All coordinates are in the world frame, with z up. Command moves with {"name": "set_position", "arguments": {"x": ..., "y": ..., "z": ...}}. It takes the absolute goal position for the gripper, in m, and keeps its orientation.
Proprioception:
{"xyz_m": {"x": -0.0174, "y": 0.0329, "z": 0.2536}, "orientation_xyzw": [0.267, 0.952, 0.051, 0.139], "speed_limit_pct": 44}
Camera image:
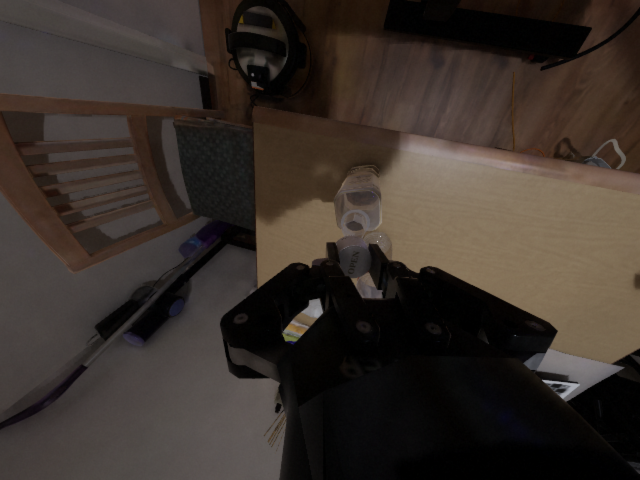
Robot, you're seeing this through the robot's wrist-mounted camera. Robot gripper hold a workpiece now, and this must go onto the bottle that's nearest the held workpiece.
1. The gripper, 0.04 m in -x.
{"name": "set_position", "arguments": {"x": -0.0574, "y": 0.0329, "z": 0.2536}}
